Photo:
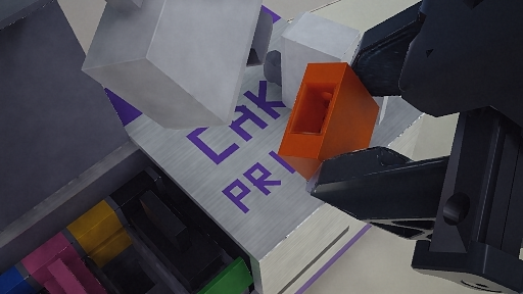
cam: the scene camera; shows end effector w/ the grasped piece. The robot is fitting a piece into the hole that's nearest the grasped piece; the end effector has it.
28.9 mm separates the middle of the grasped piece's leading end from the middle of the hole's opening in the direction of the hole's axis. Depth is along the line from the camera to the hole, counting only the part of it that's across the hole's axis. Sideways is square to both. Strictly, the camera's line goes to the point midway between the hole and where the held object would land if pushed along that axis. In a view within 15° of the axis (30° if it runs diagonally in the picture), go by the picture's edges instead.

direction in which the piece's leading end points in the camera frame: [0.52, 0.43, 0.74]

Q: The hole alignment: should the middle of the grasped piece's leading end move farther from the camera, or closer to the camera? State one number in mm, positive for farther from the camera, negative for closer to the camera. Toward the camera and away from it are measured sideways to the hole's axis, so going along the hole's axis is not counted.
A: -2.3

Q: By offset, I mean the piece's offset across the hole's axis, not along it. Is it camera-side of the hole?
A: No.

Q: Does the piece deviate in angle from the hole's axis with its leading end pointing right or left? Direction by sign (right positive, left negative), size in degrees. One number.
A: -1
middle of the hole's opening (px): (312, 108)
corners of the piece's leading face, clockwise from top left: (255, 30), (275, 26), (266, 66), (245, 70)
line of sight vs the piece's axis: 49°
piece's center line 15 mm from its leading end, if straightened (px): (227, 13)

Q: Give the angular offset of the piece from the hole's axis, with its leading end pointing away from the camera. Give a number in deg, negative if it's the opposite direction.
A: 0
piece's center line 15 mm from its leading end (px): (228, 13)
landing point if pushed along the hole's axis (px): (311, 101)

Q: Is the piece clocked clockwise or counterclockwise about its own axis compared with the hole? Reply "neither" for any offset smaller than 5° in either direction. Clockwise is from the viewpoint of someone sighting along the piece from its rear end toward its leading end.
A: counterclockwise

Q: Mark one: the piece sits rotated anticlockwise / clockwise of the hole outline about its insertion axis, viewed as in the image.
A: anticlockwise
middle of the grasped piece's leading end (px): (260, 48)
